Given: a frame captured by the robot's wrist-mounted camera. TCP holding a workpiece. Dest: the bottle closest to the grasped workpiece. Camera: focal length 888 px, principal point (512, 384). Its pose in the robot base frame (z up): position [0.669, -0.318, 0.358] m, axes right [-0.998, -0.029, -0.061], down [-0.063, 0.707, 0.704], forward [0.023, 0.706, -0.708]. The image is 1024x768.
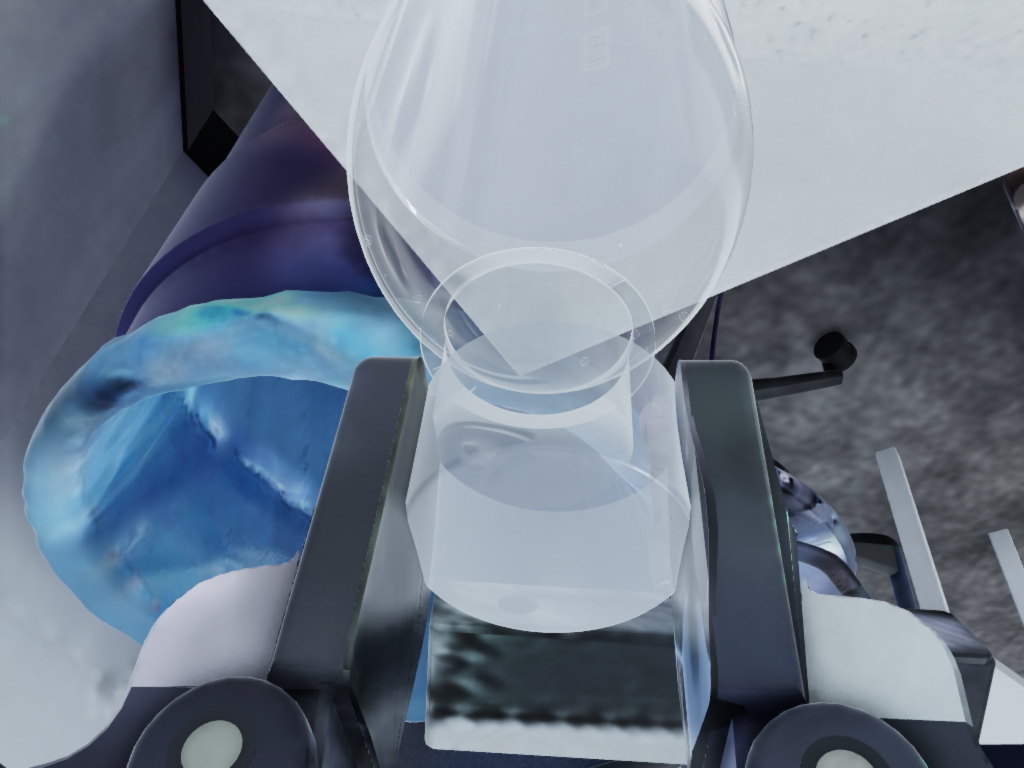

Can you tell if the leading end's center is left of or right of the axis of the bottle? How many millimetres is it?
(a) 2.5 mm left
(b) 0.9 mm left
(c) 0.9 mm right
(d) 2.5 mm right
d
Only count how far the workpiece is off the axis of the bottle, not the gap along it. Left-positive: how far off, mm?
-2.5 mm
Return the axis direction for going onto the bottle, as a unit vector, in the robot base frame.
[0.00, 0.00, -1.00]
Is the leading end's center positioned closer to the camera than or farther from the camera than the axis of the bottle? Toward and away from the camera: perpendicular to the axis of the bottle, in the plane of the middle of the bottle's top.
Closer
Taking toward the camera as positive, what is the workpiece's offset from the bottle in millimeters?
10.4 mm
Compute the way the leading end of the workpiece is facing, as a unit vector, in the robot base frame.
[0.00, 0.06, -1.00]
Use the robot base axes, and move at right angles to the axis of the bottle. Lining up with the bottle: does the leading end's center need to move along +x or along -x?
+x
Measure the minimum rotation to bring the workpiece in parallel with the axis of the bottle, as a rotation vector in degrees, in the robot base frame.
[-3, 0, 0]
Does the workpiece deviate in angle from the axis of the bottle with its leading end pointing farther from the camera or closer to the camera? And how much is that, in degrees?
3.4° farther
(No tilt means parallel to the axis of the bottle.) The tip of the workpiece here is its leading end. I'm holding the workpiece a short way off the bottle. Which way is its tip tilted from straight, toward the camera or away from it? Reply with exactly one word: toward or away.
away
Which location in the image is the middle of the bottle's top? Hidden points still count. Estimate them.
(536, 351)
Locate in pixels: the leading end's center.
(552, 425)
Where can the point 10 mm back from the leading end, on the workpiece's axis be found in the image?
(549, 492)
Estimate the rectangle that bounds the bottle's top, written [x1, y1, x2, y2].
[419, 256, 655, 431]
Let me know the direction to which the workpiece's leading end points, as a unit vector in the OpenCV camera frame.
[0.06, -0.66, 0.75]
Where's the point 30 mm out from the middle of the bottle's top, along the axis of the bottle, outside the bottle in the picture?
(525, 527)
